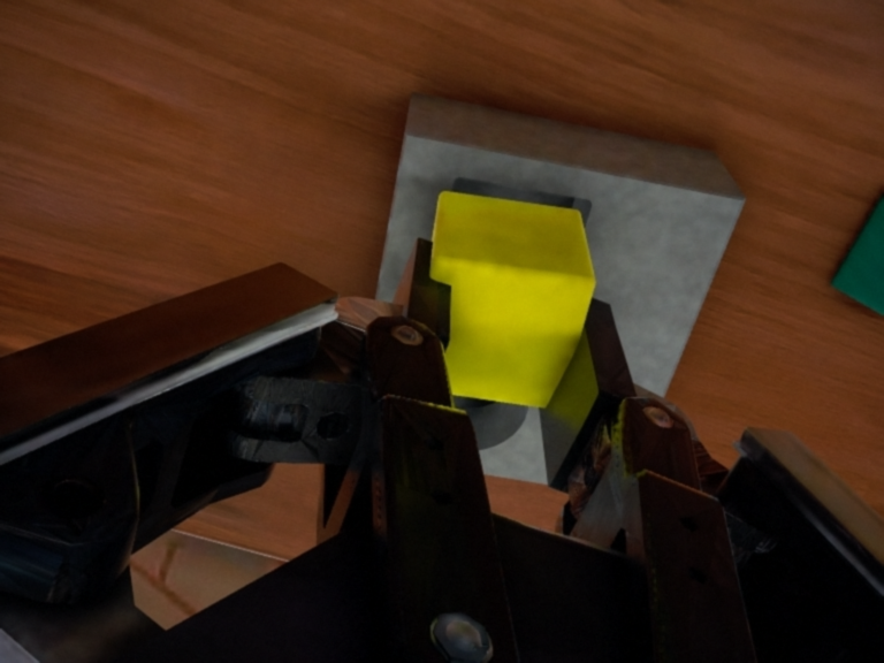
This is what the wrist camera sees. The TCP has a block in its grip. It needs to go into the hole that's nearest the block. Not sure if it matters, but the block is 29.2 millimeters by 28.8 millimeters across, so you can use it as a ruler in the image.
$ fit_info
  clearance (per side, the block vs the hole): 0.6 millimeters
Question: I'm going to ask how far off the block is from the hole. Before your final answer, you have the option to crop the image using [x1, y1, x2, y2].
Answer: [400, 40, 700, 340]
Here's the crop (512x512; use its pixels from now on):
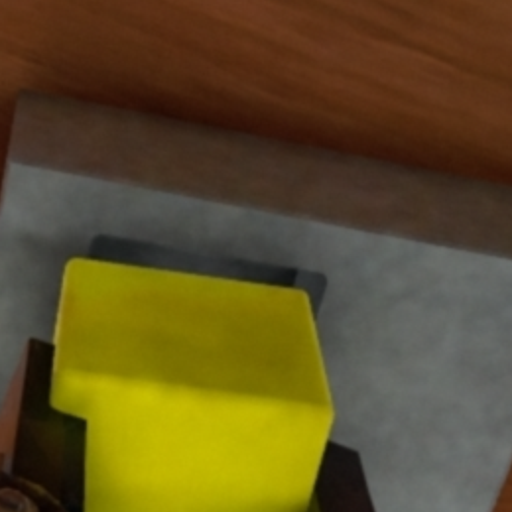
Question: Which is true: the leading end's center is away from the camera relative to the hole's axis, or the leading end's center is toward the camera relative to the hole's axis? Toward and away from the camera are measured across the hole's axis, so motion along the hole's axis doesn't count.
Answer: Toward
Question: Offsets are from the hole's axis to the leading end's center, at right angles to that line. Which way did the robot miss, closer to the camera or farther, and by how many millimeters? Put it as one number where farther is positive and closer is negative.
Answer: -2.4 mm
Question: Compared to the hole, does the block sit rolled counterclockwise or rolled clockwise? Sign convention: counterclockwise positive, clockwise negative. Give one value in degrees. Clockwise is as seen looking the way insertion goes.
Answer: +2
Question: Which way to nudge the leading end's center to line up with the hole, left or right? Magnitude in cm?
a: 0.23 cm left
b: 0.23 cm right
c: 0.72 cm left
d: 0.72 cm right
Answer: b
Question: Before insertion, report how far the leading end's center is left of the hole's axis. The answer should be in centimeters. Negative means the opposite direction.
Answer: +0.23
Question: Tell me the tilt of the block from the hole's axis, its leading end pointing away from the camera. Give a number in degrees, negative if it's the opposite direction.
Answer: 0
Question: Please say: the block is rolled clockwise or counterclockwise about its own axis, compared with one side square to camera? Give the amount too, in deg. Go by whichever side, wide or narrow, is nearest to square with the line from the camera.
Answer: Clockwise, 12°
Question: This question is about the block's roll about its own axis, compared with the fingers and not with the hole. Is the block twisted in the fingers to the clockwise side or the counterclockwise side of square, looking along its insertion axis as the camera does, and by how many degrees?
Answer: the counterclockwise side, 11 degrees
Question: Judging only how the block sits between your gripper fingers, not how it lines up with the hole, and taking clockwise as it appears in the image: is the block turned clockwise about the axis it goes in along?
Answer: No
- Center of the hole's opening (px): x=183, y=360
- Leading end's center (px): x=166, y=377
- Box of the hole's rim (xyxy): [47, 229, 329, 479]
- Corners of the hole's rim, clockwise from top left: x=92, y=229, x=329, y=275, x=266, y=479, x=47, y=440
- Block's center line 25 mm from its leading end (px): x=170, y=485
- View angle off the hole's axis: 27°
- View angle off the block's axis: 28°
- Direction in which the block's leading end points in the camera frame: [0.04, -0.53, 0.84]
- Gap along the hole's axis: 0.89 cm
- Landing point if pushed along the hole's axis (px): x=164, y=345
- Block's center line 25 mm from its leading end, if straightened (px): x=173, y=485
